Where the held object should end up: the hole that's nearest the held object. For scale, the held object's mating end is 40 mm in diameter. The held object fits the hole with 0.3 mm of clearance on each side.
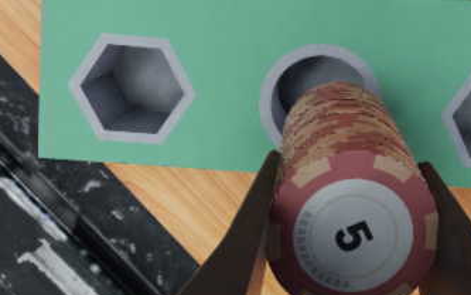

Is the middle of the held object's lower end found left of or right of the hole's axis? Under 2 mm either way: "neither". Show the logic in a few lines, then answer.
Leading end at [338, 135], hole at [320, 105]
Gap along the axis ≈ 22.2 mm
Pushed straight in, it lands at [337, 116]
Its miss has a component of 15.6 px right
Scale that way ≈ 2.48 px/mm
Offset = 15.6 / 2.48 = 6.3 mm
So: right
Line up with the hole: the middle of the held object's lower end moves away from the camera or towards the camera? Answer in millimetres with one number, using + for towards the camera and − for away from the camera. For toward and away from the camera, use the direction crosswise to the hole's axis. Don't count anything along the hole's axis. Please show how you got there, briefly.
Leading end at [338, 135], hole at [320, 105]
Gap along the axis ≈ 22.2 mm
Pushed straight in, it lands at [337, 116]
Its miss has a component of 12.5 px away from the camera
Scale that way ≈ 2.4 px/mm
Offset = 12.5 / 2.4 = 5.2 mm
So: +5.2
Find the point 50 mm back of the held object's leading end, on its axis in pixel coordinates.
[348, 201]
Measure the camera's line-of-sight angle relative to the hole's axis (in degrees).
16 degrees
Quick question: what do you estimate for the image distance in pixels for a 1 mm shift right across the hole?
2.5
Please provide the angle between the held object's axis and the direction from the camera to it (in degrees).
20 degrees
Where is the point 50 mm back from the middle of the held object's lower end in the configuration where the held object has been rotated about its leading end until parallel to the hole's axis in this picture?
[345, 202]
